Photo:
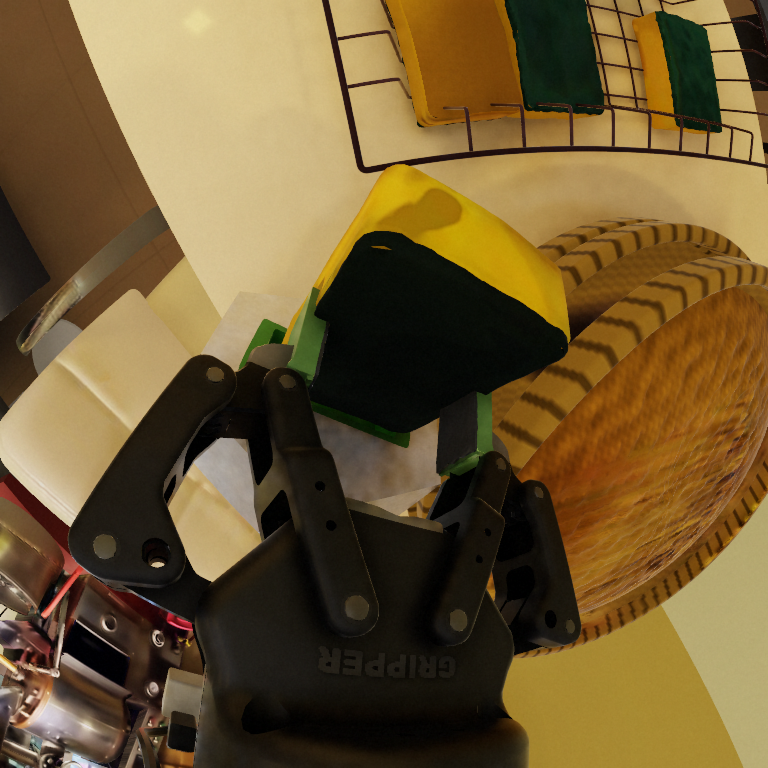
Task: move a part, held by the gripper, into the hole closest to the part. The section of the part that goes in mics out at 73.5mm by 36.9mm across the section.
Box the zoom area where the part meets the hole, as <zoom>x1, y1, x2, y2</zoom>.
<zoom>110, 90, 530, 510</zoom>
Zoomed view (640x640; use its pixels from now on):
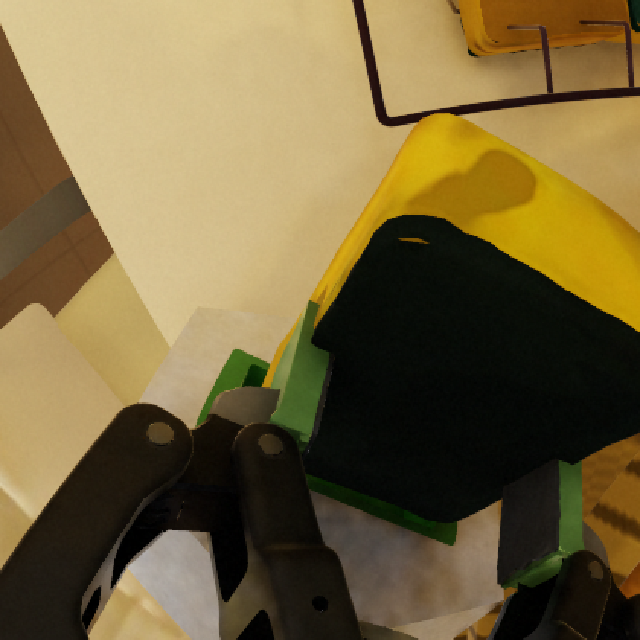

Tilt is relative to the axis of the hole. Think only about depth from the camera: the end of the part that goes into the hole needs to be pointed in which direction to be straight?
Toward the camera

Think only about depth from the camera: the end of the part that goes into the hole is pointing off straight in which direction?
Away from the camera

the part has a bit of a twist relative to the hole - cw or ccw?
ccw

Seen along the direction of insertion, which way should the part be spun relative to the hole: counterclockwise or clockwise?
It should be spun clockwise.

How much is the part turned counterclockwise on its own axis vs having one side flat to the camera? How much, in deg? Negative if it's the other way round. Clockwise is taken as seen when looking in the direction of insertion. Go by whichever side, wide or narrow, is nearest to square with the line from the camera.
28
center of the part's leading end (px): x=360, y=441
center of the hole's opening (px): x=340, y=444
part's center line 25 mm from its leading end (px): x=393, y=410
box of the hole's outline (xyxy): [217, 362, 439, 531]
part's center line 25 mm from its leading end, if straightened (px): x=397, y=388
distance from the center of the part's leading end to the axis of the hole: 4.8 mm
